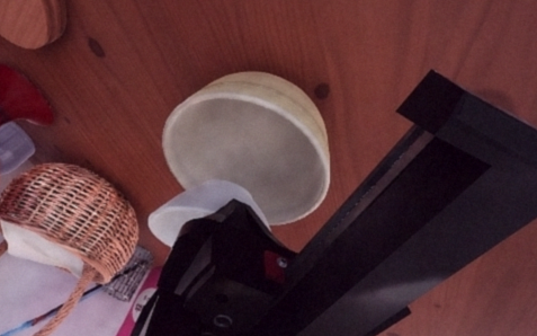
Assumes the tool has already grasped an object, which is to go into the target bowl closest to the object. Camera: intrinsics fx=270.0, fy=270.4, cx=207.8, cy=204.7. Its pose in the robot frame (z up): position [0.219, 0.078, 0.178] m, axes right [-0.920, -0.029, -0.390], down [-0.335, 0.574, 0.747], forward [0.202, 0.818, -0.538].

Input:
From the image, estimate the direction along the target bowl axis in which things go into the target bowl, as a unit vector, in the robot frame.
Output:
[0.00, 0.00, -1.00]
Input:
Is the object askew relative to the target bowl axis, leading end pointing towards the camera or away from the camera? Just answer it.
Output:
towards
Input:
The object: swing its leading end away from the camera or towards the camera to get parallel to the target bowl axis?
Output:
away
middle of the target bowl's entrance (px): (237, 173)
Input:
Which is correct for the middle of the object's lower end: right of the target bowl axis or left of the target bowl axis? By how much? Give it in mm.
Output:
0.4 mm left
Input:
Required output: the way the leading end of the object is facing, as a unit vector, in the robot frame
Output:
[0.12, -0.10, -0.99]
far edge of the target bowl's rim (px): (218, 211)
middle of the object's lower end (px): (225, 196)
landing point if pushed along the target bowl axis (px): (230, 187)
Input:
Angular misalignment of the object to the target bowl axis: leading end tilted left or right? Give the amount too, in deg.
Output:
8° left
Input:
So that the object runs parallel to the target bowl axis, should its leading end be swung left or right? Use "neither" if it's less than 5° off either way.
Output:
right
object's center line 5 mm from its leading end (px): (223, 202)
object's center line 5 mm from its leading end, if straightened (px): (223, 201)
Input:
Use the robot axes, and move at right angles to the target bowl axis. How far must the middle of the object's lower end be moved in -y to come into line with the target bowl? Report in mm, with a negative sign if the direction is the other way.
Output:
17.8
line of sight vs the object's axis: 59°
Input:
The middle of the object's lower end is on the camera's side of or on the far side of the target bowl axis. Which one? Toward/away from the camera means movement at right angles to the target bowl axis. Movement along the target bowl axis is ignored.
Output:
far side
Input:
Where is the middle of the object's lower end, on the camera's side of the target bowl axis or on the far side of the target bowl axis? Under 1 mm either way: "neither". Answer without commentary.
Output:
far side
